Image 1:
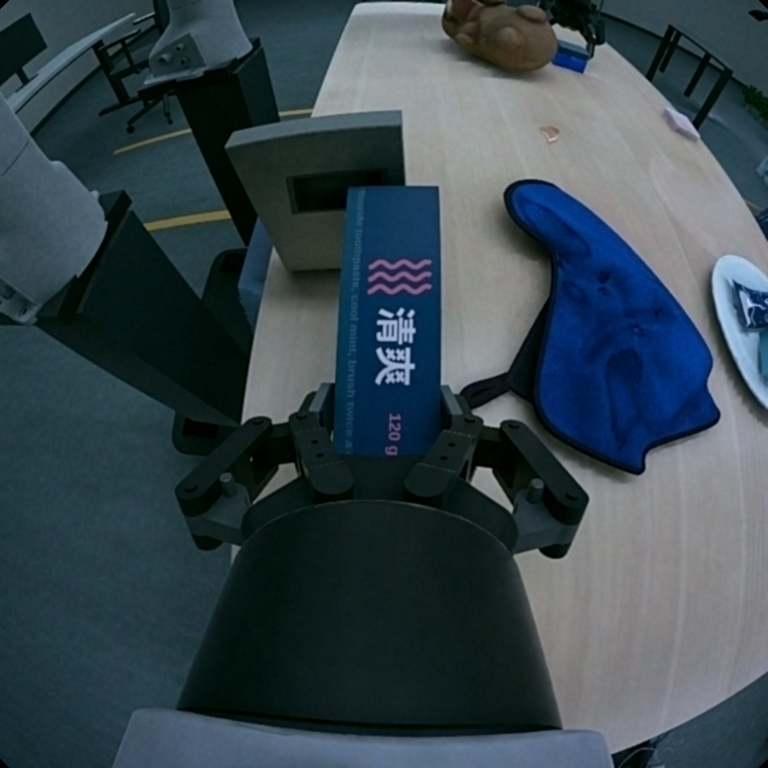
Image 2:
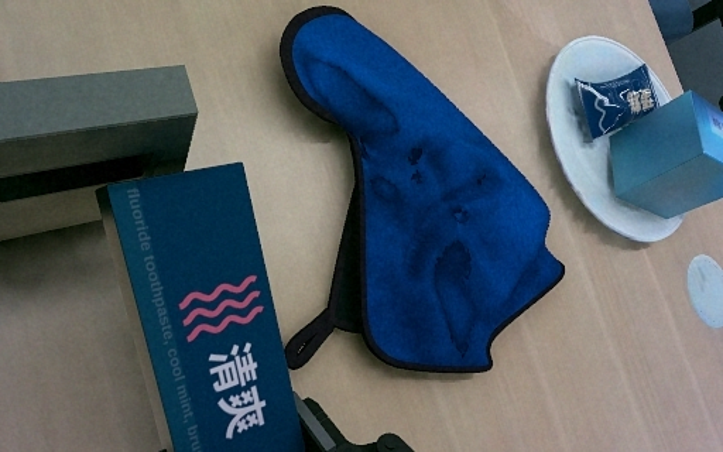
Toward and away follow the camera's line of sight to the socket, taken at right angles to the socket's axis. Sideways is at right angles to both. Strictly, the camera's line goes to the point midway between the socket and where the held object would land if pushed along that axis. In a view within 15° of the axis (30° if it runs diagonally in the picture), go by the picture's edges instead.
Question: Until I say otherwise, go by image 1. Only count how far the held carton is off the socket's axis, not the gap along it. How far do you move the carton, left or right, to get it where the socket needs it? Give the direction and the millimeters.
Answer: 33.6 mm left
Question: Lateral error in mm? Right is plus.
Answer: 33.6 mm
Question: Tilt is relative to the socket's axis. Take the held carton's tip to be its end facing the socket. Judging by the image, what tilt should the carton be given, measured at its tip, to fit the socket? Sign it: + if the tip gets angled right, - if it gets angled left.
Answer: 2°
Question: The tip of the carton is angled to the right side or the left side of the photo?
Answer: It is angled to the left side.
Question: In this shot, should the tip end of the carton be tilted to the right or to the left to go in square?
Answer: It should be tilted to the right.
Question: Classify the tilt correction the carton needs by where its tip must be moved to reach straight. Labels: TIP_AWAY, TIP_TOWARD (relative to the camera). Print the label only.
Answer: TIP_AWAY
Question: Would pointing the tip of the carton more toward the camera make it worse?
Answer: Yes
